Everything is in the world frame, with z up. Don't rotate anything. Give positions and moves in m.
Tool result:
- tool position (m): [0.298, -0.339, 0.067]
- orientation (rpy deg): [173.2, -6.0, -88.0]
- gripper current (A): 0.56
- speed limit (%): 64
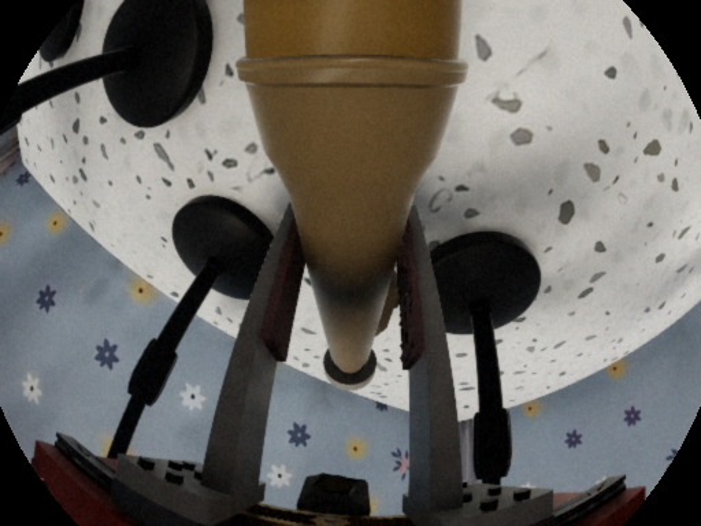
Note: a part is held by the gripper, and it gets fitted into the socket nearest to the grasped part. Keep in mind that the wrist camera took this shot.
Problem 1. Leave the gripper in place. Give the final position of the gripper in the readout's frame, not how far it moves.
[0.298, -0.339, 0.067]
